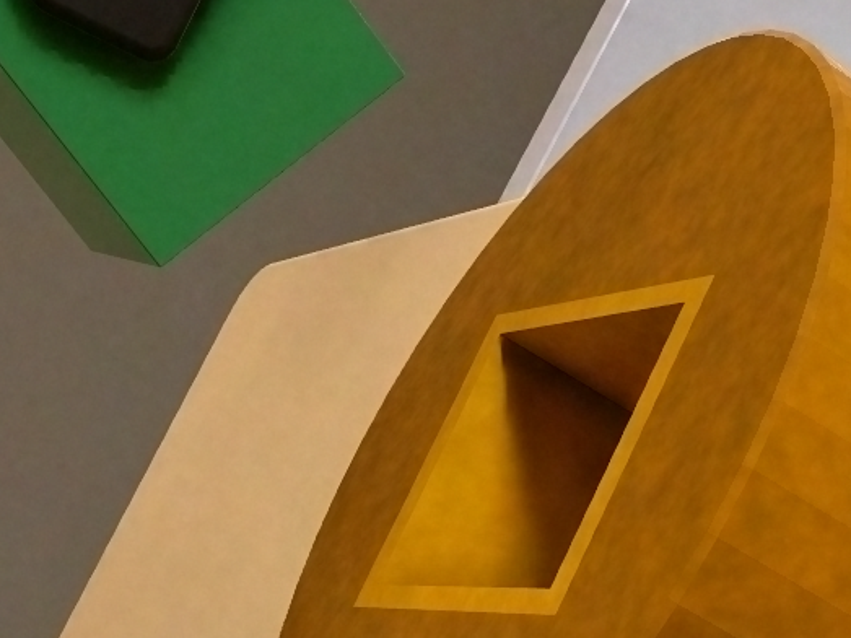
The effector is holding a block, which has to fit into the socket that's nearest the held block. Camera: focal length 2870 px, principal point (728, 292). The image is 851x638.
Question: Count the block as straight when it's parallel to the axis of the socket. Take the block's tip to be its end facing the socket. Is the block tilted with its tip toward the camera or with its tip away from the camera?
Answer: It's tilted 4° with its tip toward the camera.
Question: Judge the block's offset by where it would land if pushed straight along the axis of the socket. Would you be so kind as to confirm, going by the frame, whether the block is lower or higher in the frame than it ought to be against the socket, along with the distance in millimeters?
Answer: Higher, 9 mm
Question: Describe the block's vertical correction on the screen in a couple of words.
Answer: Move it down
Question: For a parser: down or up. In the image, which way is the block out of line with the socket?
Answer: up
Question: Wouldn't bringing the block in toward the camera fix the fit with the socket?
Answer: Yes
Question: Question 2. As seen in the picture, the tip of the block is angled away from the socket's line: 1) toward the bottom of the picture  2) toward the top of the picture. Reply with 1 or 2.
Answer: 1
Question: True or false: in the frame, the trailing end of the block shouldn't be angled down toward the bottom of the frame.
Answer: False
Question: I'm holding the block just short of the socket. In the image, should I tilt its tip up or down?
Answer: Up
